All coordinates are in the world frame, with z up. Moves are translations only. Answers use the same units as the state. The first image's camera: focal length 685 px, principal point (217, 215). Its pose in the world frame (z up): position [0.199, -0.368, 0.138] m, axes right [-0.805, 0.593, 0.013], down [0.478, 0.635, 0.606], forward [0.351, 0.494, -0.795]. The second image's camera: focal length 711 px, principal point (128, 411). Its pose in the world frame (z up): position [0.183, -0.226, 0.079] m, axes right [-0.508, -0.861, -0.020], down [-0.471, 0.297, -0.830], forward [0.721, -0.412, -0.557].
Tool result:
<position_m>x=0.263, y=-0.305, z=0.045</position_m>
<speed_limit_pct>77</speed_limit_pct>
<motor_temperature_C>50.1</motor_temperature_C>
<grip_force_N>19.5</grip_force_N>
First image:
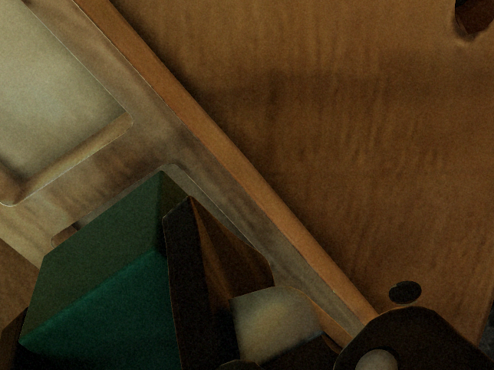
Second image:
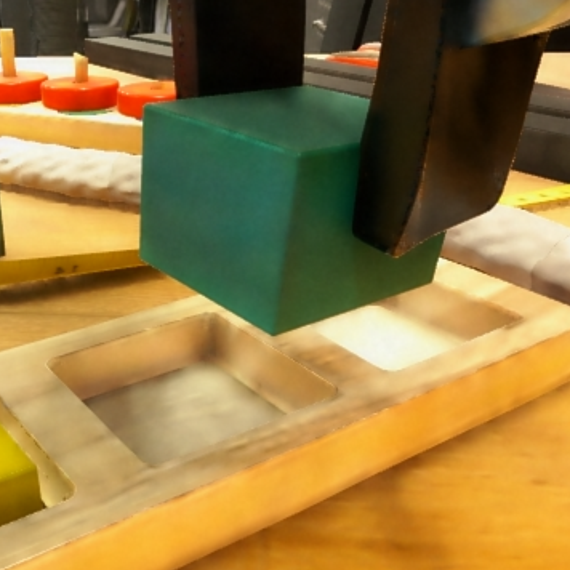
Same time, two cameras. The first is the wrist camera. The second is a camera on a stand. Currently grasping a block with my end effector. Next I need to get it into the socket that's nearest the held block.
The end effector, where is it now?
x=0.263, y=-0.305, z=0.045
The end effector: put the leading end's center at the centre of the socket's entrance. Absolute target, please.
x=0.273, y=-0.294, z=0.024
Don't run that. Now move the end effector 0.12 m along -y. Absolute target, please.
x=0.263, y=-0.425, z=0.045
